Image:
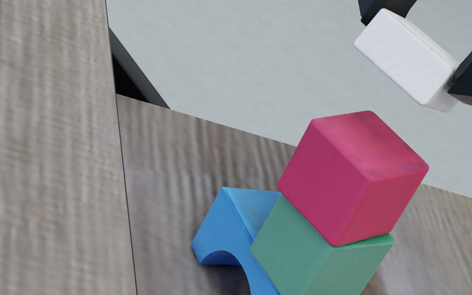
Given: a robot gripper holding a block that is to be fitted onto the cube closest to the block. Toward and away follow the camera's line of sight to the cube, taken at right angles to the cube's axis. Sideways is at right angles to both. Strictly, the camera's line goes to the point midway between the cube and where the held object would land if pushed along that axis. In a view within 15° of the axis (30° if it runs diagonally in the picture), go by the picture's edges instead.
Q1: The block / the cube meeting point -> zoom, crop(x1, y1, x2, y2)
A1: crop(222, 0, 472, 250)
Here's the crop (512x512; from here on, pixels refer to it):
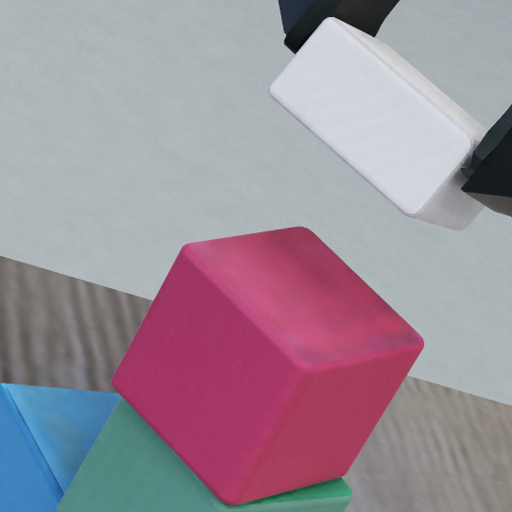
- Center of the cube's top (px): [308, 291]
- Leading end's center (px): [363, 165]
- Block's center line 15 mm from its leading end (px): [427, 89]
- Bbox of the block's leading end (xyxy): [262, 91, 460, 236]
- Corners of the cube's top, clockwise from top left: [183, 239], [308, 220], [432, 342], [309, 368]
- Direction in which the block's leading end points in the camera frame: [-0.61, 0.76, 0.23]
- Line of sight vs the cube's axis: 62°
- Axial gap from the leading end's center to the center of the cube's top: 18.0 mm
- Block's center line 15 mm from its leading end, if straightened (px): [410, 87]
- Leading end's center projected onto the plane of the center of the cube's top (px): [309, 255]
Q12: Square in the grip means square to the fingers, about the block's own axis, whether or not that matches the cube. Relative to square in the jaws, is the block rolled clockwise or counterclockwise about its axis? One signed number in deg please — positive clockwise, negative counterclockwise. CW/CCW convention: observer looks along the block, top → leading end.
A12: -1
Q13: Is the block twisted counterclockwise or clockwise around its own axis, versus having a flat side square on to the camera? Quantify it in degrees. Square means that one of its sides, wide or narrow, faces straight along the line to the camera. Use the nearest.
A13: Clockwise, 16°
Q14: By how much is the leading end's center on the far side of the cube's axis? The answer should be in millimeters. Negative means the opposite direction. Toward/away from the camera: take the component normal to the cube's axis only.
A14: 10.3
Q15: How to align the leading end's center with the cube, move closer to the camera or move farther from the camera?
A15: Closer
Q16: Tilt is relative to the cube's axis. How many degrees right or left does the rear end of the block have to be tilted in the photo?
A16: 9° left.
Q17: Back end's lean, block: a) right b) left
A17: a
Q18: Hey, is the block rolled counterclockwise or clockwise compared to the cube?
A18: Counterclockwise
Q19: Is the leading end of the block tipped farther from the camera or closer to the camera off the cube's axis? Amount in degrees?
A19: Closer, 19°
